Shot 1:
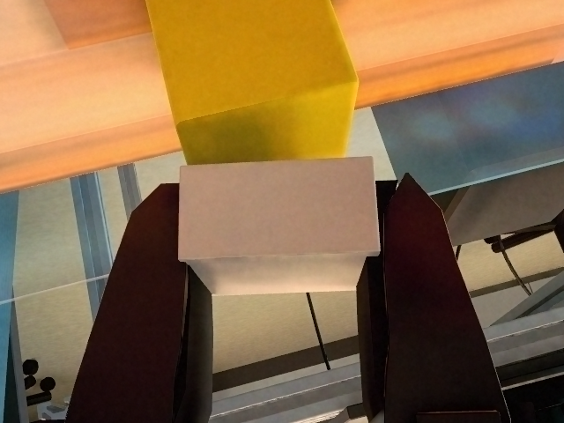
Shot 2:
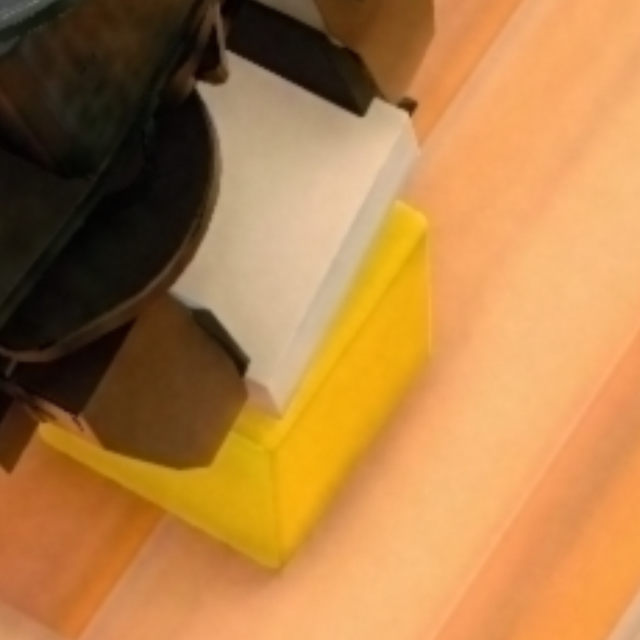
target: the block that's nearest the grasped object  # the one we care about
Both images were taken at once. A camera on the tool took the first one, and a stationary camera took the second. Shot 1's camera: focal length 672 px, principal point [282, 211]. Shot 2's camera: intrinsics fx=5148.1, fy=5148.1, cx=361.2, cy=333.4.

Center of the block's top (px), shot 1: [271, 147]
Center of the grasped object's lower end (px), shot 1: [281, 192]
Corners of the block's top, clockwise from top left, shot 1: [173, 125], [362, 81], [346, 164], [197, 200]
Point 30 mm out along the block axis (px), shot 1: [319, 312]
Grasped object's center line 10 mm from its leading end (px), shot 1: [283, 249]
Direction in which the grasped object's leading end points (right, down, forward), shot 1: [-0.03, -0.95, 0.30]
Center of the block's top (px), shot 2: [222, 261]
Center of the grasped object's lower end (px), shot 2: [216, 222]
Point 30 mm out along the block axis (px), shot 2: [205, 108]
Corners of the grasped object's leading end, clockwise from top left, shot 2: [151, 27], [421, 154], [282, 422], [11, 290]
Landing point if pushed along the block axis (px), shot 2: [220, 264]
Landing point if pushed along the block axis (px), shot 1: [269, 148]
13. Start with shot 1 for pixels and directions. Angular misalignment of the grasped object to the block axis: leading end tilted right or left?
Right
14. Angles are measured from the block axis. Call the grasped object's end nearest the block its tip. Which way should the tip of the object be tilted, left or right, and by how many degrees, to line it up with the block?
Left, 14 degrees
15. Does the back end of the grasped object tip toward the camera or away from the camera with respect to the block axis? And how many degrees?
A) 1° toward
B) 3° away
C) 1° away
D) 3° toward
B
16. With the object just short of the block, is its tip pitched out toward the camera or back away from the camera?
Out toward the camera
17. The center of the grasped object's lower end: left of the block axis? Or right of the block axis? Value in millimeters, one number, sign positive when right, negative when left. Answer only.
-0.4
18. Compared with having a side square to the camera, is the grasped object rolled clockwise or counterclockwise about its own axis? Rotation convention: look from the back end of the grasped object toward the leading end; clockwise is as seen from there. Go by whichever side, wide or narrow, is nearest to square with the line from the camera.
Counterclockwise
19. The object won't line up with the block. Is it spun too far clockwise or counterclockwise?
It's spun 4° too far counterclockwise.
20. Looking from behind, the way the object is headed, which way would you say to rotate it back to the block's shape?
Clockwise.
